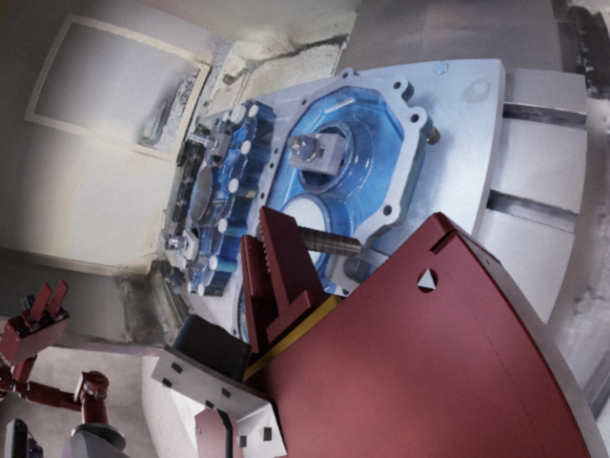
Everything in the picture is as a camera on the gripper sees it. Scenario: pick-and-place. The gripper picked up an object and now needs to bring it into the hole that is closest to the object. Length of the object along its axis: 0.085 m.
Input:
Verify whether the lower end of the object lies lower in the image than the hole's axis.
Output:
no
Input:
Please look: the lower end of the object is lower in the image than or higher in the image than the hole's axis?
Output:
higher
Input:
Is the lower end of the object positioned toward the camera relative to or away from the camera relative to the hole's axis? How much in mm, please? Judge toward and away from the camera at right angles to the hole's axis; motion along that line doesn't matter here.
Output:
away, 6 mm
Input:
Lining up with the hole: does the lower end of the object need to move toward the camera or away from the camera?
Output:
toward
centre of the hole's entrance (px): (365, 274)
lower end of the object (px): (353, 247)
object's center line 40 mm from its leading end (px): (317, 240)
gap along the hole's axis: 13 mm
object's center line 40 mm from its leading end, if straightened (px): (316, 240)
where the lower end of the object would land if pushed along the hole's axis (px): (362, 249)
